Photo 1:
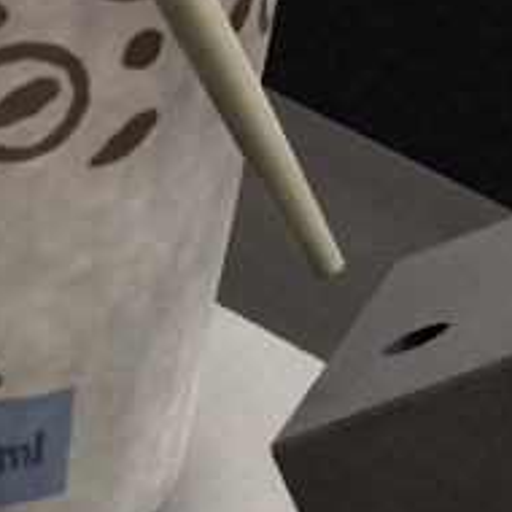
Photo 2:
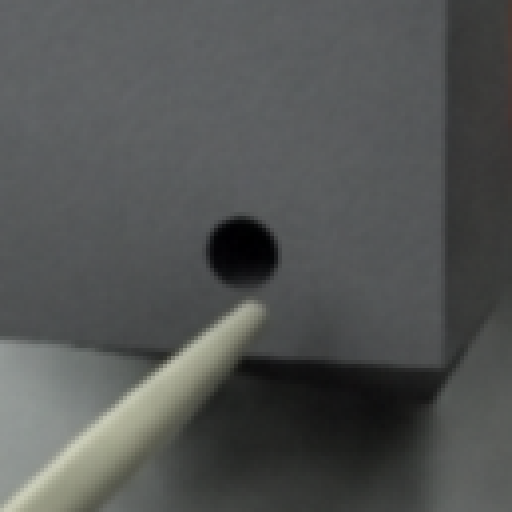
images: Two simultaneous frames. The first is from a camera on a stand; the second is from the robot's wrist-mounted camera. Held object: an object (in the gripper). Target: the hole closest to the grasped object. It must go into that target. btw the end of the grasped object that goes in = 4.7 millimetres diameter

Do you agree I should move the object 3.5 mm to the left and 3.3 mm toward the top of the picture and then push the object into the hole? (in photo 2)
No. Swing the object's back end 5 degrees to the right and 5 degrees toward the top of the picture, pivoting on its leading end. Then make that move, and guide it straight in.
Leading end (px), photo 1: (332, 275)
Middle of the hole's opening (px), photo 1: (415, 339)
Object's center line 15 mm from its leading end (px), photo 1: (250, 119)
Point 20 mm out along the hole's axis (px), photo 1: (322, 131)
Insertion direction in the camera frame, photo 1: [0.40, 0.91, 0.15]
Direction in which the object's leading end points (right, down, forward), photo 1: [0.46, 0.89, 0.03]
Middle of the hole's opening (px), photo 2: (242, 253)
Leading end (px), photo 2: (255, 315)
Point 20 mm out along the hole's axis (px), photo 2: (180, 306)
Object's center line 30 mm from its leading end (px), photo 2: (123, 441)
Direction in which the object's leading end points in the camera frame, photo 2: [0.44, -0.31, 0.84]
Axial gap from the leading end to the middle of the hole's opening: 8.6 mm
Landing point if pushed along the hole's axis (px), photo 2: (279, 292)
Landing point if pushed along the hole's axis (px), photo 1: (372, 364)

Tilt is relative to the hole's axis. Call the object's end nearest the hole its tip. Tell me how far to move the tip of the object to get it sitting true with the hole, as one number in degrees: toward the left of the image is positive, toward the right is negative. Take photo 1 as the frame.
4°

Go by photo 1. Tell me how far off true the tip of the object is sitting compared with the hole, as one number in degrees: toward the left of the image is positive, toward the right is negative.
-4°
